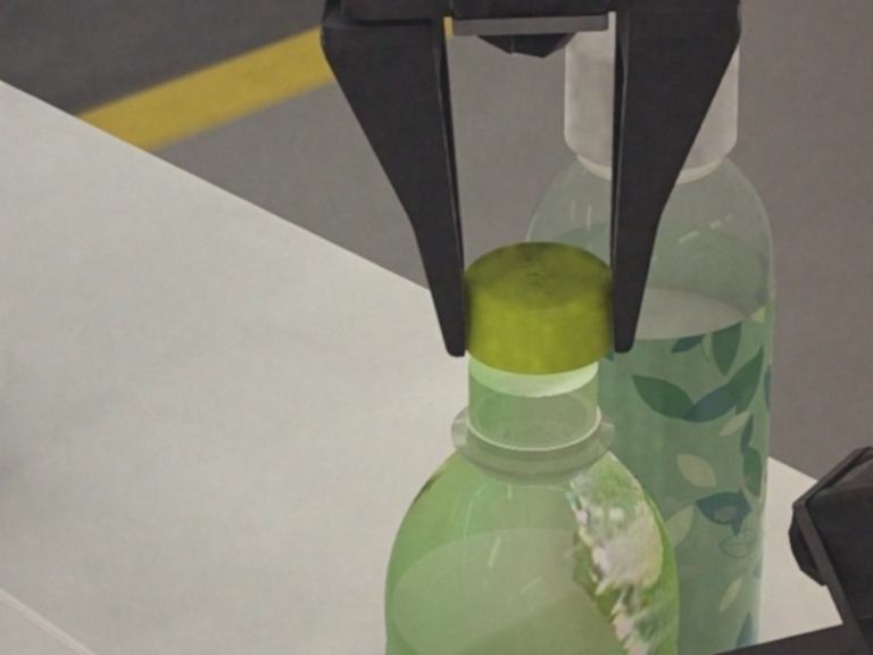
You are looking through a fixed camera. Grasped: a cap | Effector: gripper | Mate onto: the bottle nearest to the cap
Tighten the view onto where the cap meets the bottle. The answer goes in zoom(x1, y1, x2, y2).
zoom(420, 250, 640, 470)
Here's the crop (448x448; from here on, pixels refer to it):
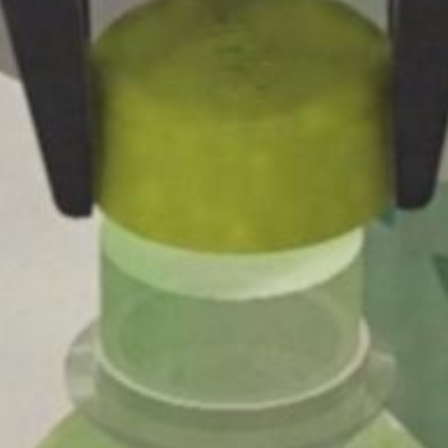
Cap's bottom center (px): (242, 175)
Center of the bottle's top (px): (230, 231)
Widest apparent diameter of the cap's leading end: 312 px
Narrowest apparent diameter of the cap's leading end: 155 px
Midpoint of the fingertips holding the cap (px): (243, 194)
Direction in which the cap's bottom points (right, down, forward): [0.03, 0.87, 0.49]
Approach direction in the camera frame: [0.02, 0.87, 0.49]
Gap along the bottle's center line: 7 mm
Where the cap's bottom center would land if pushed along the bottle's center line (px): (242, 240)
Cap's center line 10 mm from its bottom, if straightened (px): (242, 84)
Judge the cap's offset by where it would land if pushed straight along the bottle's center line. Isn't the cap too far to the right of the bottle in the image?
Yes
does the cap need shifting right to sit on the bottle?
no
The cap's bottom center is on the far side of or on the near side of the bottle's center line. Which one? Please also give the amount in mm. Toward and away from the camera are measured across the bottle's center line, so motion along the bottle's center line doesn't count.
Near side, 2 mm
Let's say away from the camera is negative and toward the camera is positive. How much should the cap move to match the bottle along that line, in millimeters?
-2 mm
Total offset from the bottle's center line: 2 mm
